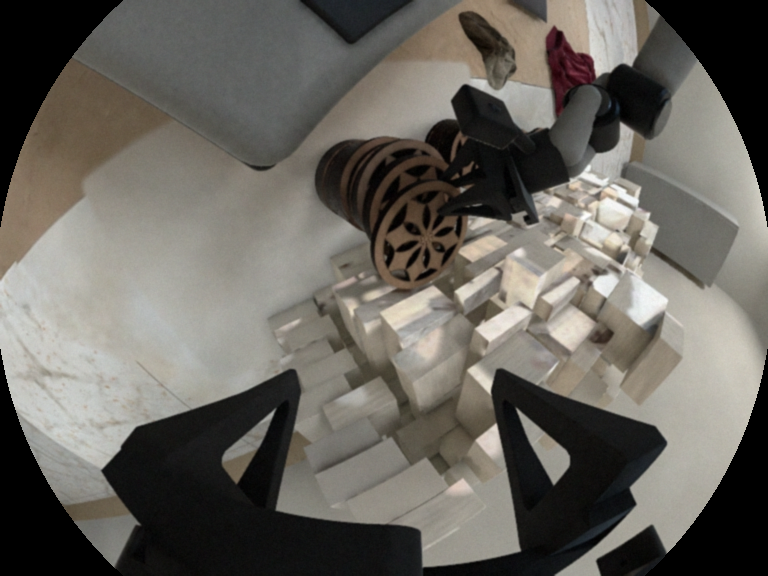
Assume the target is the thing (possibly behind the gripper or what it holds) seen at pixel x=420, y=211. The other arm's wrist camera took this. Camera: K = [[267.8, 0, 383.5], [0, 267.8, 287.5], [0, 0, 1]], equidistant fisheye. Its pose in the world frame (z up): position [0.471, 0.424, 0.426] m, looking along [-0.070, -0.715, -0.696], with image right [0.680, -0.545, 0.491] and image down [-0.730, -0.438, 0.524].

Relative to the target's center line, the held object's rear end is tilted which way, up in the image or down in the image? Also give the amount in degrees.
0.1° down

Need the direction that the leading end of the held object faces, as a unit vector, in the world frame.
[-0.01, 0.03, -1.00]

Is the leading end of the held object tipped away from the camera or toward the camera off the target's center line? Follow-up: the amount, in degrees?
1.7° toward

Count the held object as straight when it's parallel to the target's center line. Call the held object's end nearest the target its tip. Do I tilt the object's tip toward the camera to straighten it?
No.

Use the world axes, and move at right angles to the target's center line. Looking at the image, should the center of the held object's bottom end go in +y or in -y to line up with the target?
+y

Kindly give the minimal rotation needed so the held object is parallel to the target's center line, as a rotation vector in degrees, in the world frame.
[-2, 0, 0]

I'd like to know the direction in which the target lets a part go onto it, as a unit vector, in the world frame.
[0.00, 0.00, -1.00]
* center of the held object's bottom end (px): (421, 235)
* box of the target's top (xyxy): [369, 156, 460, 260]
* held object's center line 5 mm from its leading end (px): (424, 237)
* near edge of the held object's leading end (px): (379, 213)
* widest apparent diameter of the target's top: 110 px
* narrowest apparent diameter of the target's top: 84 px
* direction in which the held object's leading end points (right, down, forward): [-0.51, -0.53, 0.68]
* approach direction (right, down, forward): [-0.49, -0.52, 0.70]
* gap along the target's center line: 19.3 mm
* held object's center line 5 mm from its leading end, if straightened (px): (424, 236)
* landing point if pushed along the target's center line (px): (412, 229)
